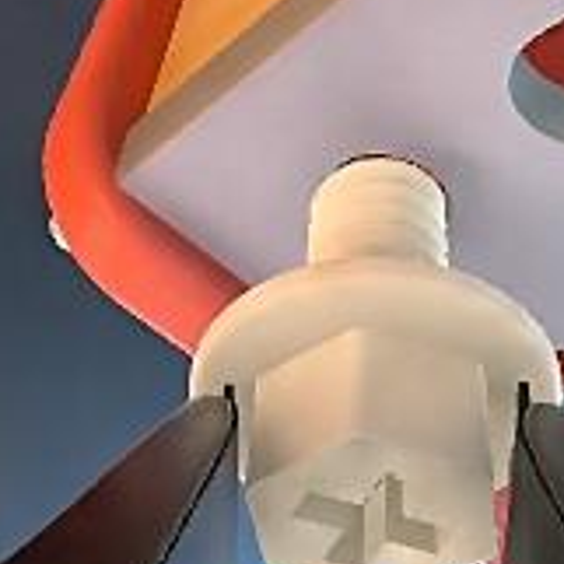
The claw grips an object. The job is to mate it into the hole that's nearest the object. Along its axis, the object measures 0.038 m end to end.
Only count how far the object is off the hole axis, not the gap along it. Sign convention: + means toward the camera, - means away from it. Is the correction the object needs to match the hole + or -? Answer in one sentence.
The correction is -.

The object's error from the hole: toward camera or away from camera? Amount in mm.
Toward camera, 7 mm.

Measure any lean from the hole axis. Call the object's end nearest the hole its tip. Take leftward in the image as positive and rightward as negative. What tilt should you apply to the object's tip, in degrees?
-10.3°

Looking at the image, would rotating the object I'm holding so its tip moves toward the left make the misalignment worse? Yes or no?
Yes

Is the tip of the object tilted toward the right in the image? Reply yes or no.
no

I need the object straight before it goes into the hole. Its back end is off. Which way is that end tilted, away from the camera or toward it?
Toward the camera.
